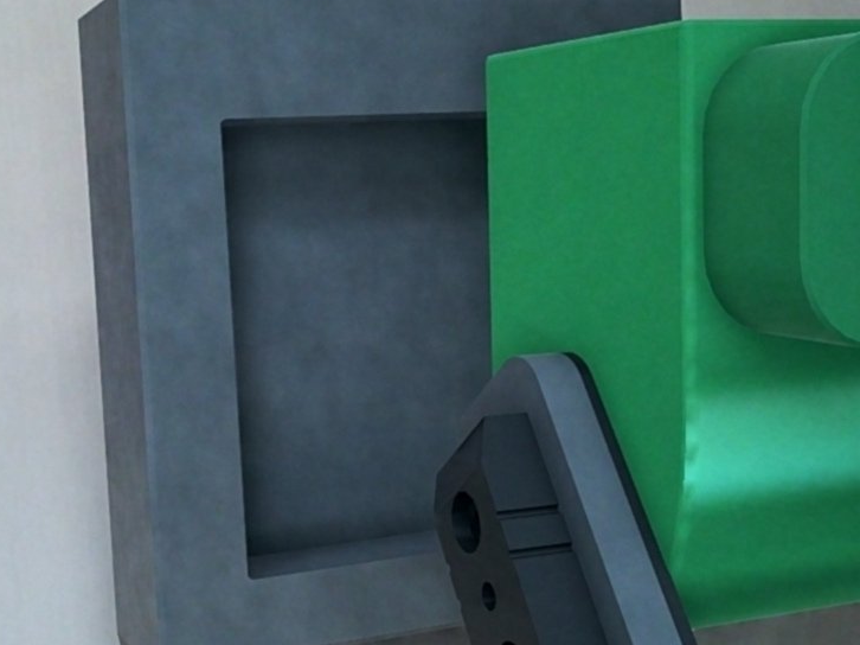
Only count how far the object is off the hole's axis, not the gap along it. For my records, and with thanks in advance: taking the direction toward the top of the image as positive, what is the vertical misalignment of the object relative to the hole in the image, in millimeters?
+6.4 mm

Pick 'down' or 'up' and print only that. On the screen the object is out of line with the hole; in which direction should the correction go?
down

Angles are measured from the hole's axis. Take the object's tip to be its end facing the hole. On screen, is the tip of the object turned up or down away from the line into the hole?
up

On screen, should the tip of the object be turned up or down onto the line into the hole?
down

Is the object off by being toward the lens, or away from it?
Away from the lens, 18.7 mm.

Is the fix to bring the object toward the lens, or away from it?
Toward the lens, 18.7 mm.

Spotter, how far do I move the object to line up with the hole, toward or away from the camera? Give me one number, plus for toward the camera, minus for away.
+18.7 mm
